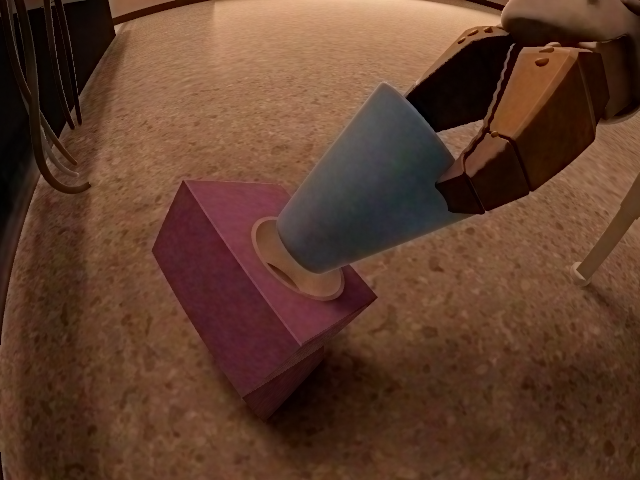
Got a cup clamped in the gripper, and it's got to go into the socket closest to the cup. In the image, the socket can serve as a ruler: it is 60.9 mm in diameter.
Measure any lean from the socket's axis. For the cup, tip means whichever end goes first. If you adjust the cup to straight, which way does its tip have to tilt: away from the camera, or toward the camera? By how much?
Away from the camera, 5 degrees

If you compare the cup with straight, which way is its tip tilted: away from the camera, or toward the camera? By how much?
Toward the camera, 5 degrees

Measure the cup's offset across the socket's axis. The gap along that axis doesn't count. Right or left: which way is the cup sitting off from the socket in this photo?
left

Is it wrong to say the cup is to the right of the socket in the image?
Yes

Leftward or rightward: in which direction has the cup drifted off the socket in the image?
Leftward

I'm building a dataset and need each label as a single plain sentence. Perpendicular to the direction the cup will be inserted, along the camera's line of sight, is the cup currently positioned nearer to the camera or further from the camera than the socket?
It is positioned nearer to the camera.

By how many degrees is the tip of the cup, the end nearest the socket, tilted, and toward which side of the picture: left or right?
12° to the left

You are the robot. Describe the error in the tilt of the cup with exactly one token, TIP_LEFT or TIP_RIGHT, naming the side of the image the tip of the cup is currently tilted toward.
TIP_LEFT
